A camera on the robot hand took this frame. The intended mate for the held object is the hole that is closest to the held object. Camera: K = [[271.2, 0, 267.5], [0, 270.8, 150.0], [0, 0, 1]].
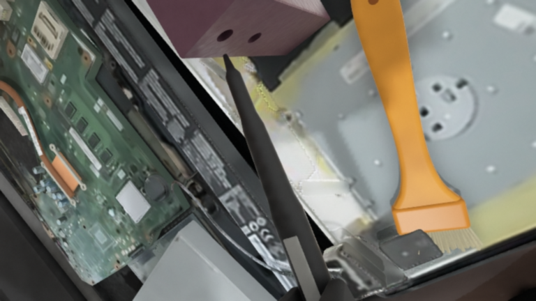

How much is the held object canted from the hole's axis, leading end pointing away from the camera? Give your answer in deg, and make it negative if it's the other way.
9
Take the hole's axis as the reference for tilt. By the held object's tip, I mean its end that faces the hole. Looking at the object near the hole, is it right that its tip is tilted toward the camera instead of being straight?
No
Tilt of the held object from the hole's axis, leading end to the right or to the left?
right
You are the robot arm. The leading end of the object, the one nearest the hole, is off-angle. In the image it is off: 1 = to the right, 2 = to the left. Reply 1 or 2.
1
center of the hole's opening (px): [225, 35]
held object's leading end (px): [224, 55]
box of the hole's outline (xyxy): [216, 29, 233, 41]
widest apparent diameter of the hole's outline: 19 px
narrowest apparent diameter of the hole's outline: 8 px
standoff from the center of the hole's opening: 5 mm
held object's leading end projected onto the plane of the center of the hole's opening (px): [216, 41]
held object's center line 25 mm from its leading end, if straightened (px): [267, 126]
